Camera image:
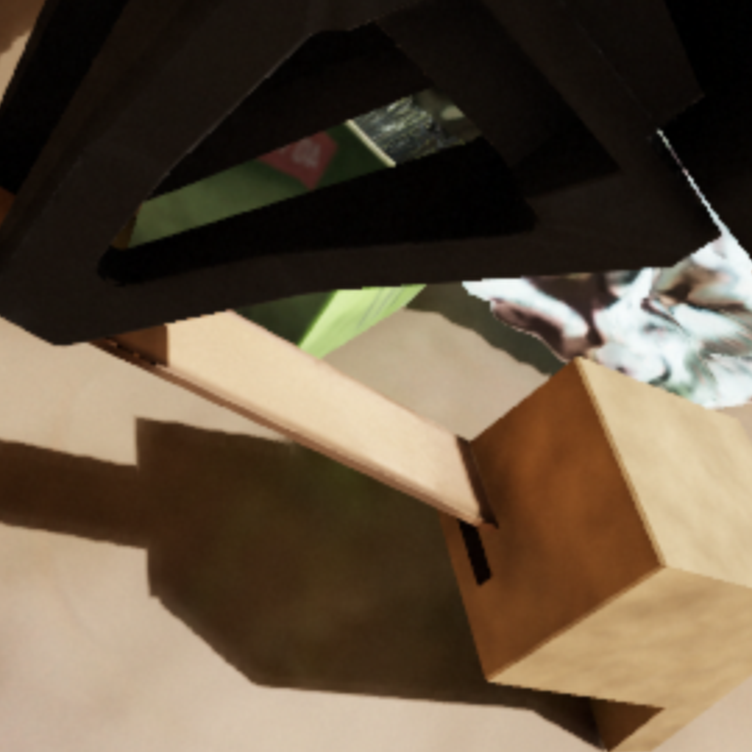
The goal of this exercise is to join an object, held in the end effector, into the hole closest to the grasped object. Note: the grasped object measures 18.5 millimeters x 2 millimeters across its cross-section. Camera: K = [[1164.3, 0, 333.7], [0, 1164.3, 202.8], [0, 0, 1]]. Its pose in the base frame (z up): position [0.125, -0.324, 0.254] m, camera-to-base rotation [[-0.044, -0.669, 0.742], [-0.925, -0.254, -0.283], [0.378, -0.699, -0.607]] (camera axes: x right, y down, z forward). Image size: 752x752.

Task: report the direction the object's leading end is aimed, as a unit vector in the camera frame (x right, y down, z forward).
[0.65, 0.44, 0.62]
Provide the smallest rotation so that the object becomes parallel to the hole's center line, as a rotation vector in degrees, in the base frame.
[-10, -2, 1]
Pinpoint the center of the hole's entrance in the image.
x=469, y=530
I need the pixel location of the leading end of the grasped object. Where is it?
x=480, y=486
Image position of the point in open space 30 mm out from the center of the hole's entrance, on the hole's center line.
x=344, y=499
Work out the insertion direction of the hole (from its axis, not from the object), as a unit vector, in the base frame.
[0.16, -0.95, -0.28]
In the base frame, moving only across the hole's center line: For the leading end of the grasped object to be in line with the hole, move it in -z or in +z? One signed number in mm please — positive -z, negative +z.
8
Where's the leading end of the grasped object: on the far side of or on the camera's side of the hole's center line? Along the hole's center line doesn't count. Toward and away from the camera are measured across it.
Camera's side
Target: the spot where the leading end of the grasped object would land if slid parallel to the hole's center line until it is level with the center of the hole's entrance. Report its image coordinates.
x=493, y=489
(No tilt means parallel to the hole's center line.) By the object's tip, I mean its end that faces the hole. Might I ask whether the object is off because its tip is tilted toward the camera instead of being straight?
No
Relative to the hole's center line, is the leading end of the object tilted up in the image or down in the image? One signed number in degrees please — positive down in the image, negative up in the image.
7
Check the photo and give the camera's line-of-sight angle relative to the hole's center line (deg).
45
